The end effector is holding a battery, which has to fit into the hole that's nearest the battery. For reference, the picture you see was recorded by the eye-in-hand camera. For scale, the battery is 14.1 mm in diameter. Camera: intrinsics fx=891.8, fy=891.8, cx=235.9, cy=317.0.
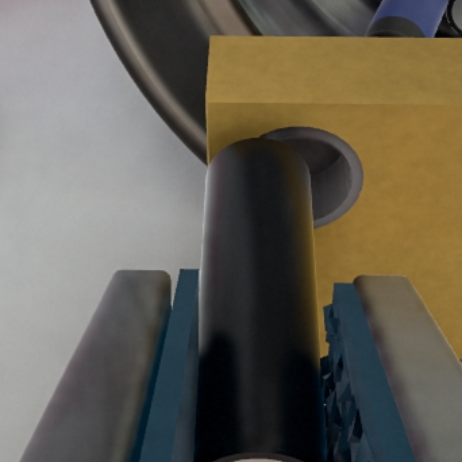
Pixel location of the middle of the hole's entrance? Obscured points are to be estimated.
(296, 181)
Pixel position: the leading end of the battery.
(258, 171)
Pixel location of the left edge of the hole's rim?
(240, 183)
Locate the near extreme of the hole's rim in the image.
(296, 135)
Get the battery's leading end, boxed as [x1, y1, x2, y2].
[209, 130, 307, 208]
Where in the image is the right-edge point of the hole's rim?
(352, 180)
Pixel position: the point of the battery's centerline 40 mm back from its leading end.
(258, 405)
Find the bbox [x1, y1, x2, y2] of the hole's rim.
[240, 135, 352, 223]
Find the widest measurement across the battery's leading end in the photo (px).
98 px
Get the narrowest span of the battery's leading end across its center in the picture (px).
77 px
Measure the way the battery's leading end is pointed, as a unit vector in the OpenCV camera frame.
[0.02, -0.74, 0.67]
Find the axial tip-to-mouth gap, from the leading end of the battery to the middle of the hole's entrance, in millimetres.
1 mm
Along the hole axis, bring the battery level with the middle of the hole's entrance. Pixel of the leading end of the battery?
(258, 166)
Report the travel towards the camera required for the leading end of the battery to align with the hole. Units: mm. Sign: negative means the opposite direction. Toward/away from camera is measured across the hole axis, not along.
-3
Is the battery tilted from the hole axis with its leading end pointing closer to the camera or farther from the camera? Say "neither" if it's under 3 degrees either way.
neither
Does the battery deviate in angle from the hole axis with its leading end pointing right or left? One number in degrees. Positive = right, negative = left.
0
